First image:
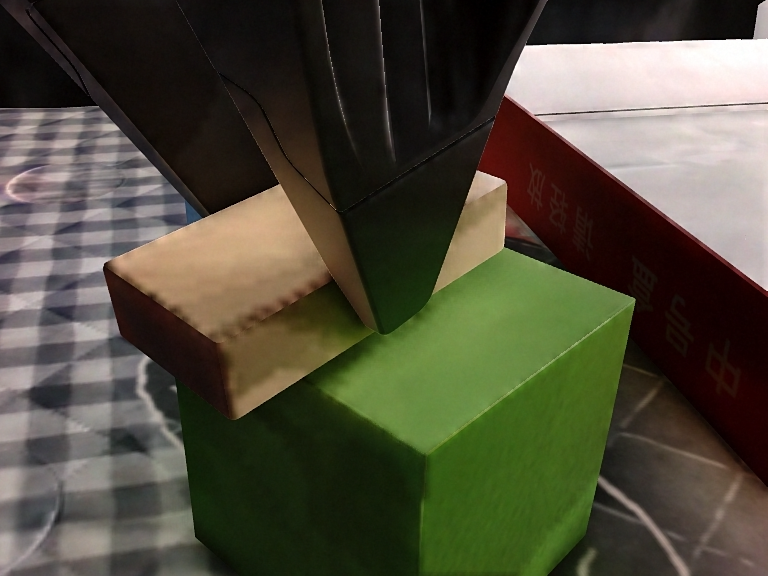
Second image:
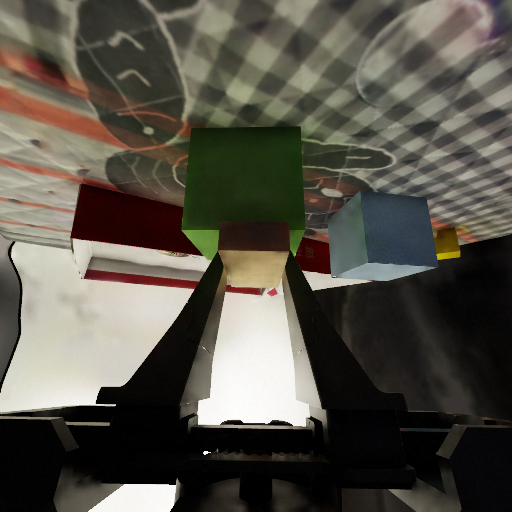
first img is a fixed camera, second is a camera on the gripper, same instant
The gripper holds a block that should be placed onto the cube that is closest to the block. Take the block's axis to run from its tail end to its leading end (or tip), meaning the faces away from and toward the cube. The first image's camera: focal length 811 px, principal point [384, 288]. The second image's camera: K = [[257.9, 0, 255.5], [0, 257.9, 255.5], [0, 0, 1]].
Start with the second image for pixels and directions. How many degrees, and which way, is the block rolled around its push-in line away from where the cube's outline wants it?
1.7° clockwise.
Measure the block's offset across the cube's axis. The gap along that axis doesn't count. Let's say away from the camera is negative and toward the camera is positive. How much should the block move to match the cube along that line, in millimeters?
-14.5 mm
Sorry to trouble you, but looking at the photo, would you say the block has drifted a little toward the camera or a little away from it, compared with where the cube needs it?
toward
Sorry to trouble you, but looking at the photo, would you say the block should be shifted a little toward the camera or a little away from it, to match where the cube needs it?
away
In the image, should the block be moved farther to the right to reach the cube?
No
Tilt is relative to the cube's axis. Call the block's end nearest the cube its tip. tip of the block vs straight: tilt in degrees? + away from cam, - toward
+5.4°
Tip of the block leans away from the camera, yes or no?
Yes
